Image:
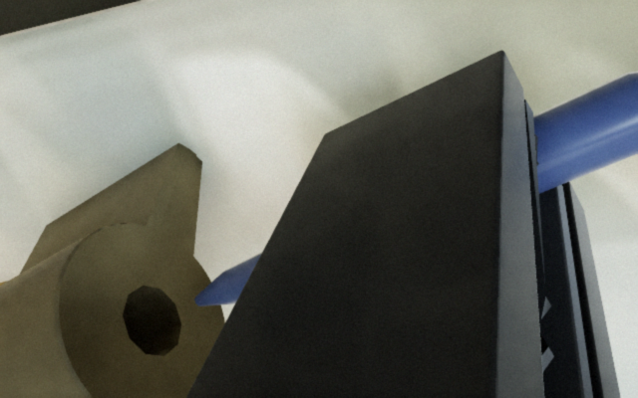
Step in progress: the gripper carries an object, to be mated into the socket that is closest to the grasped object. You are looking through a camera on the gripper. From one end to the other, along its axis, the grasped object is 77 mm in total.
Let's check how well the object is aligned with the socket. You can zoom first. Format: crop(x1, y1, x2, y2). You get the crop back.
crop(40, 198, 240, 398)
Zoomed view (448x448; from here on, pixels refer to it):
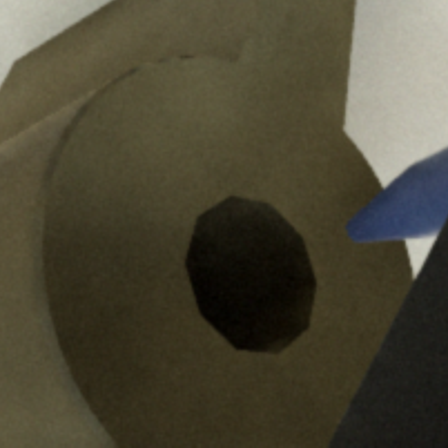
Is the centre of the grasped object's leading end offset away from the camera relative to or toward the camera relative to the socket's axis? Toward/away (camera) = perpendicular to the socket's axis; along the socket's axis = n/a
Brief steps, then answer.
Leading end at [355, 230], socket at [254, 273]
Gap along the axis ≈ 5.5 mm
Pushed straight in, it lands at [307, 251]
Its miss has a component of 57.3 px away from the camera
Scale that way ≈ 9.55 px/mm
Offset = 57.3 / 9.55 = 6.0 mm
Final answer: away
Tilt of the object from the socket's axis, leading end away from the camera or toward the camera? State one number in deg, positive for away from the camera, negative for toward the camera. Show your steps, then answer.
If it were straight, the object would be seen about 48° from end-on
It's seen about 52° from end-on
Its tail end leans 52 - 48 = 4° away from the camera, so its leading end points toward the camera
Final answer: -4
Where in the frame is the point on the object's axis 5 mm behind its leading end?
[404, 209]
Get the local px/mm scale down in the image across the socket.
13.2
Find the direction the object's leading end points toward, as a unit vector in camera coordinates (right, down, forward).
[-0.83, 0.39, 0.40]
